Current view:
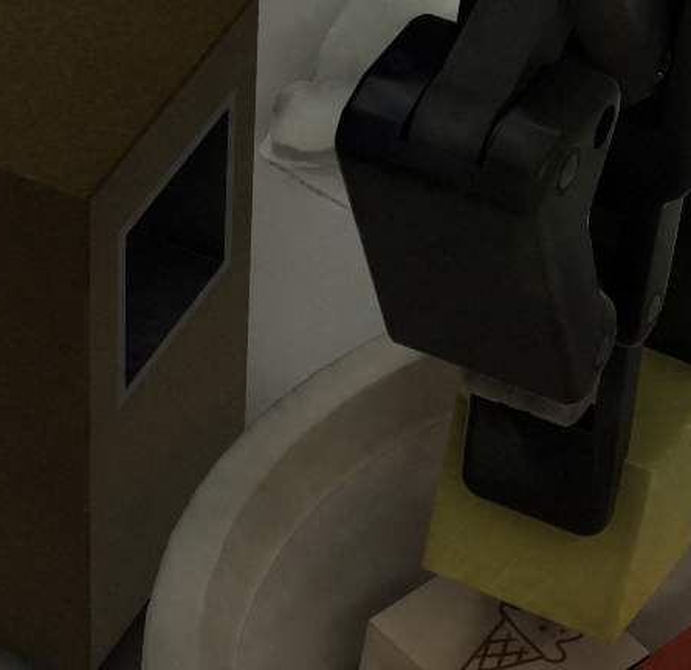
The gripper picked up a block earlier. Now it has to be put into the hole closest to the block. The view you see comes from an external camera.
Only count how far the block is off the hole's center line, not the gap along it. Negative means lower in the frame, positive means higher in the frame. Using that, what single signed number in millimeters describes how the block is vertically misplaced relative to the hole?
-9.6 mm
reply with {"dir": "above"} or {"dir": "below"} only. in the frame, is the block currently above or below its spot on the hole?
{"dir": "below"}
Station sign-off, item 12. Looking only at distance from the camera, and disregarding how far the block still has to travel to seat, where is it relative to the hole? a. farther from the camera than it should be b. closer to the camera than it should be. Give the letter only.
b
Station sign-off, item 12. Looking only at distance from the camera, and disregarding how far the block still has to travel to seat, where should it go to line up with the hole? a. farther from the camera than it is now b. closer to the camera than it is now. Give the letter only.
a
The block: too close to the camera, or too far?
Too close
